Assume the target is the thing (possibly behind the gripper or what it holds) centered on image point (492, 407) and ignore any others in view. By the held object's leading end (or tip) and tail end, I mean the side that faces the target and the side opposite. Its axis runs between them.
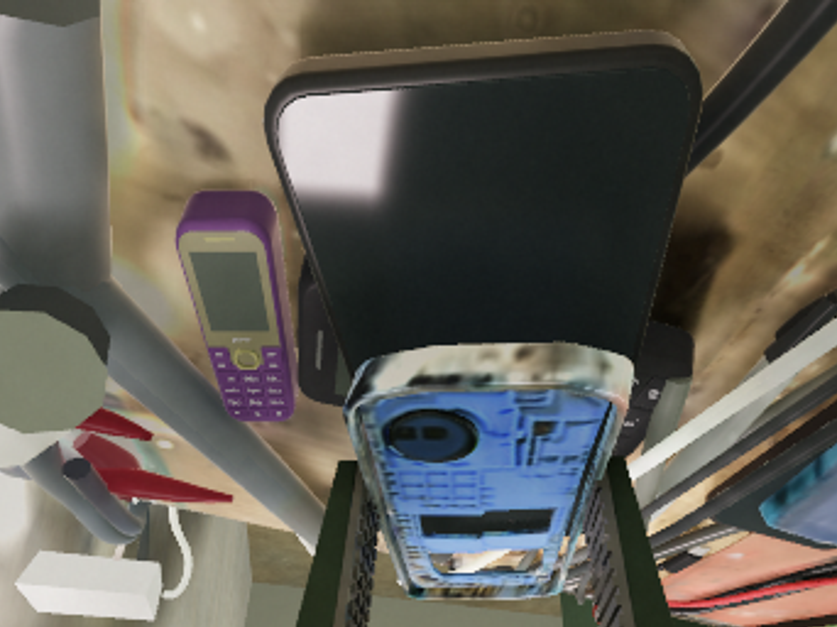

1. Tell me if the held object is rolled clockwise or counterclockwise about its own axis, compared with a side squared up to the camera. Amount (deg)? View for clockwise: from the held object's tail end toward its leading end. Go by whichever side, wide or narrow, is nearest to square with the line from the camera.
Clockwise, 1 degree
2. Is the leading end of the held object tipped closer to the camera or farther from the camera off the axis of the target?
Closer
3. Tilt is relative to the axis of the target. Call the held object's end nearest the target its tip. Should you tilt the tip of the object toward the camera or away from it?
away
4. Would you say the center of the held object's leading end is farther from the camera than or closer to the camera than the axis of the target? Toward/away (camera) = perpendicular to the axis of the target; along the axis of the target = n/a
Farther
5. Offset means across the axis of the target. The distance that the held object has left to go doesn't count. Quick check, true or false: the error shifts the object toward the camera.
False
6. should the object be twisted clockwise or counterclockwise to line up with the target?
counterclockwise
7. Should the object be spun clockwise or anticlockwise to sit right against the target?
anticlockwise
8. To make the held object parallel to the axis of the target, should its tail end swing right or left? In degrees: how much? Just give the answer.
0 degrees
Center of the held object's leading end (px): (489, 499)
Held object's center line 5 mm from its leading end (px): (489, 515)
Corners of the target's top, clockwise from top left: (241, 83), (721, 45), (594, 538), (406, 543)
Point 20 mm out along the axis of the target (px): (494, 464)
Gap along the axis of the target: 19.7 mm
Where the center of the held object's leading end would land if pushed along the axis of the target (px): (488, 445)
